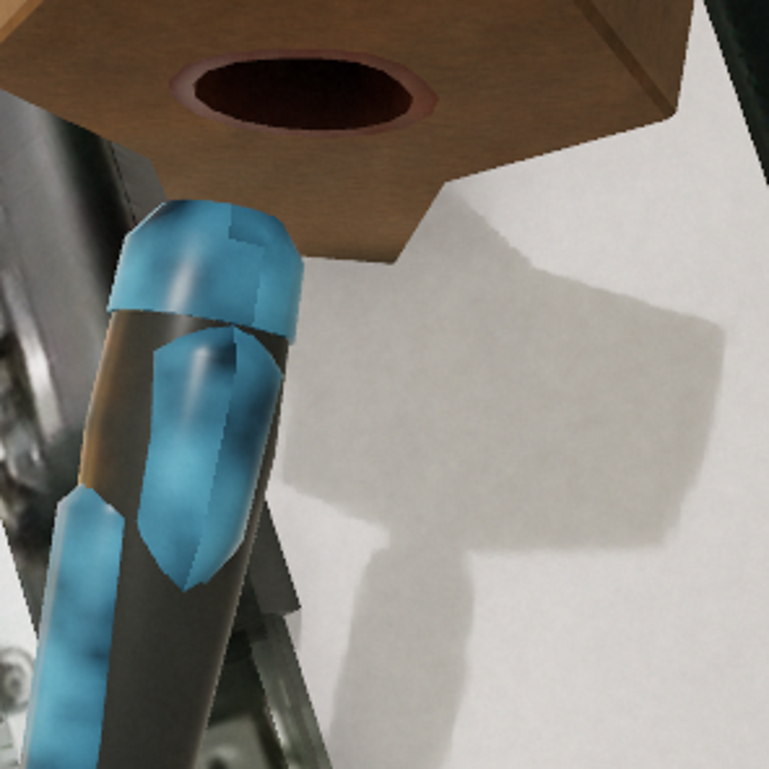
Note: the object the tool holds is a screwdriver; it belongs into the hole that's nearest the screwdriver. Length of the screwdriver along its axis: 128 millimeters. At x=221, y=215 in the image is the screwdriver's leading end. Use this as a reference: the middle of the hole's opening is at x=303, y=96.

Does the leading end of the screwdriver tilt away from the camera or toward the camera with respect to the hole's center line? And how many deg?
toward, 1°
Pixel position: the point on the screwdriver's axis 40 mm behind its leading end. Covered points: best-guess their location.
x=133, y=694
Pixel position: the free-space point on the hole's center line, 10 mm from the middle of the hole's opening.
x=286, y=224
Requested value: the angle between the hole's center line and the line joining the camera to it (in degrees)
73°
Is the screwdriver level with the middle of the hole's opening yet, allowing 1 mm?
no
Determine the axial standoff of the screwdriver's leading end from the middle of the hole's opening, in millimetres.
9.8 mm
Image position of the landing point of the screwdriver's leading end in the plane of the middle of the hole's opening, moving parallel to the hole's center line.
x=237, y=90
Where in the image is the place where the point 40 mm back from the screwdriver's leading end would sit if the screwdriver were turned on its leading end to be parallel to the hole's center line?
x=161, y=701
